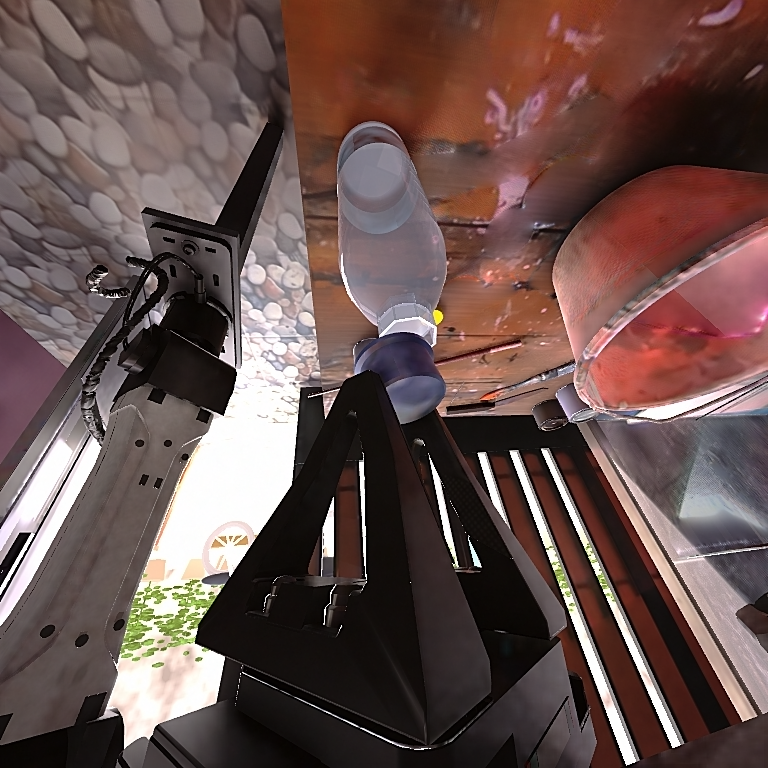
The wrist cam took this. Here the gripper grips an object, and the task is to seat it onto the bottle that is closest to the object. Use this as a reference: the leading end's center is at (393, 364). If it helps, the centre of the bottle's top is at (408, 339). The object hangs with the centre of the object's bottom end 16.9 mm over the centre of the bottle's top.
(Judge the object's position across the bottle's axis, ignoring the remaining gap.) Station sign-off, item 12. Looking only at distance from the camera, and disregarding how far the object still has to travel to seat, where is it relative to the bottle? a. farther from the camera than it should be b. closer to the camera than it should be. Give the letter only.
b

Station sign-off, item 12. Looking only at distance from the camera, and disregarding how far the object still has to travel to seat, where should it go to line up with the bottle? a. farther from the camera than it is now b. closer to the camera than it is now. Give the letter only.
a

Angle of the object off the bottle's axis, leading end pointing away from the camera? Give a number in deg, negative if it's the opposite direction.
2

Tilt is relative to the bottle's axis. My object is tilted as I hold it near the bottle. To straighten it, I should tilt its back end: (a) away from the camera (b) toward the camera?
a

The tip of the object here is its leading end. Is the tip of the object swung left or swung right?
It's swung left.

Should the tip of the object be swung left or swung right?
It should be swung right.

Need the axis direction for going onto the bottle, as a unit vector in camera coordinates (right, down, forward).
[-0.10, -0.80, 0.60]

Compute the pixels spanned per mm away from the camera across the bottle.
1.6

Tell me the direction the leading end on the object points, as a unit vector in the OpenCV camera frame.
[-0.25, -0.74, 0.62]

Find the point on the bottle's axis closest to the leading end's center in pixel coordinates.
(414, 368)

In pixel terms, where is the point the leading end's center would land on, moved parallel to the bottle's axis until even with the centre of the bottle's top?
(389, 335)
